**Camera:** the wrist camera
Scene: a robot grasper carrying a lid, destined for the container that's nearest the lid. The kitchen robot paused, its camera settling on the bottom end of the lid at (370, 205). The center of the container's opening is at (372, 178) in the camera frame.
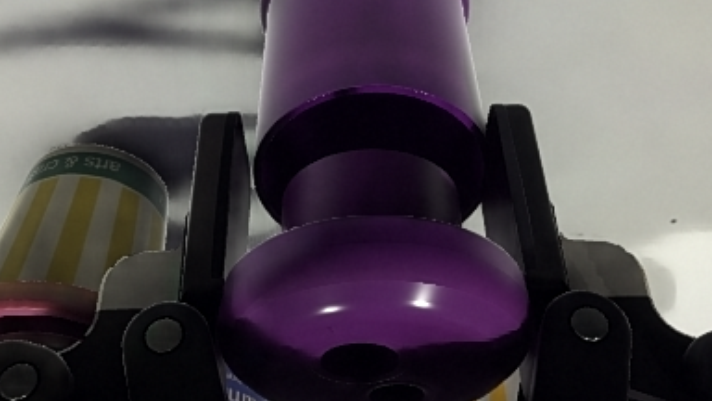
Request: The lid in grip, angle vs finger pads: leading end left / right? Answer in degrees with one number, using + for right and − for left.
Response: 1
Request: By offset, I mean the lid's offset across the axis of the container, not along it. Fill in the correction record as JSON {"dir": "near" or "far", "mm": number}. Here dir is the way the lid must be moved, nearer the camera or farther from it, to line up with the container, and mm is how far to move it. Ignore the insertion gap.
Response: {"dir": "far", "mm": 4.9}
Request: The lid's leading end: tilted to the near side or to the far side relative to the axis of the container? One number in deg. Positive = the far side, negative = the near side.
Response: -7
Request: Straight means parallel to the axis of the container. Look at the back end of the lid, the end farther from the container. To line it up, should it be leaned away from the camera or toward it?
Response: Toward it
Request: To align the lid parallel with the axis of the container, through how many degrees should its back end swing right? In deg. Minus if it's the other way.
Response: 1
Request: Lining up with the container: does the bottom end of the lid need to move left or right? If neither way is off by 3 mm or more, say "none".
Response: none
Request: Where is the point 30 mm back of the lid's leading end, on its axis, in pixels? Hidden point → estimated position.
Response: (376, 377)
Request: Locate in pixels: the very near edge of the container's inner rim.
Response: (368, 92)
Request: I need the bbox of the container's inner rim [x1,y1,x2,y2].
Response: [263, 94, 482, 248]
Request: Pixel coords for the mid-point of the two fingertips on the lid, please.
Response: (365, 132)
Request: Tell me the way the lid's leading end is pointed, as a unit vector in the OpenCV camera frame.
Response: [-0.01, -0.77, 0.64]
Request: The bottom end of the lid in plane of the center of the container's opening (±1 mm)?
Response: no
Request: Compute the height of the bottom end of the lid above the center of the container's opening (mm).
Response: 11.0 mm
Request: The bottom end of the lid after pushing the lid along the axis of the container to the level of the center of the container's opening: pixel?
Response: (368, 158)
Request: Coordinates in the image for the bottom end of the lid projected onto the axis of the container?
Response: (374, 224)
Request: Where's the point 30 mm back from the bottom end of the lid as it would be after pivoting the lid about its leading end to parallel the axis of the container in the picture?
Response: (377, 364)
